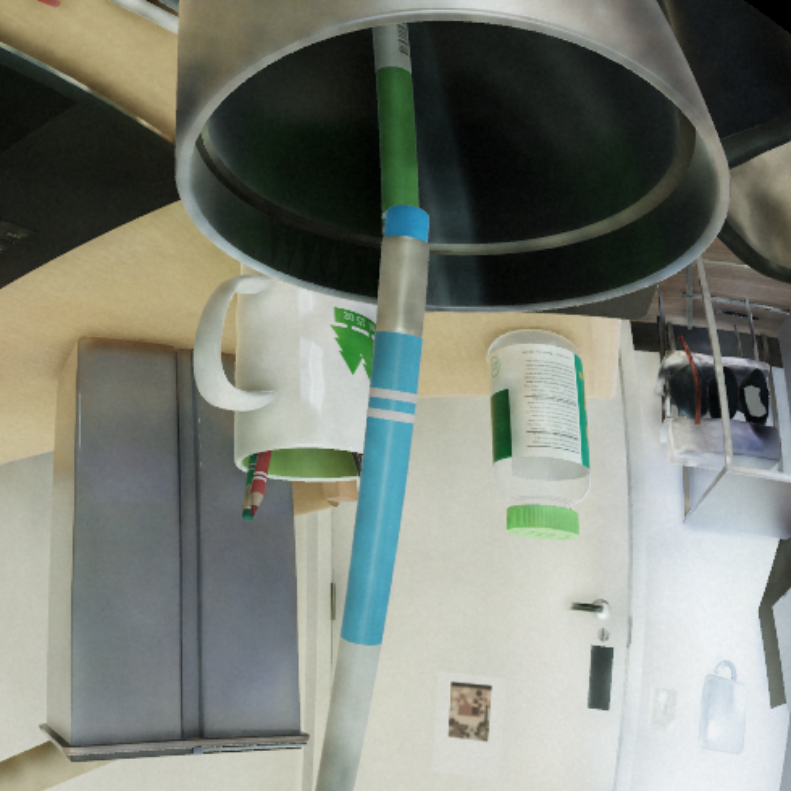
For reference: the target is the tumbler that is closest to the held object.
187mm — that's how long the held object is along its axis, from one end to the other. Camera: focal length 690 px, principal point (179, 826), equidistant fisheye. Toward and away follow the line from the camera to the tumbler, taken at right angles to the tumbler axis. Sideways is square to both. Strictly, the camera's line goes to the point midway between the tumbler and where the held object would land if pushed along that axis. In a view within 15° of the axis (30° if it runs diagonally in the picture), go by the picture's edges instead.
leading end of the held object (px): (407, 208)
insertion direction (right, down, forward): [0.00, -0.96, -0.28]
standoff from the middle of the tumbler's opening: 2.2 mm
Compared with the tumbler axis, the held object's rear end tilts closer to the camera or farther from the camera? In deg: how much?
farther, 18°
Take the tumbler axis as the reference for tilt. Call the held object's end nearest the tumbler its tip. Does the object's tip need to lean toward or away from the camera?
It needs to lean away from the camera.
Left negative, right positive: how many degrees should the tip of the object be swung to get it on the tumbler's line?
-9°
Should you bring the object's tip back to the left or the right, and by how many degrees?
The left, 9°
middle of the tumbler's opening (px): (458, 204)
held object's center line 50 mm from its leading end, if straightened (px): (427, 533)
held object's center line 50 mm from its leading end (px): (377, 526)
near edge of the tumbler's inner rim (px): (435, 21)
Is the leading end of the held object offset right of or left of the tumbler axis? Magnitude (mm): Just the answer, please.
left, 7.3 mm
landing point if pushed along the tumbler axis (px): (406, 197)
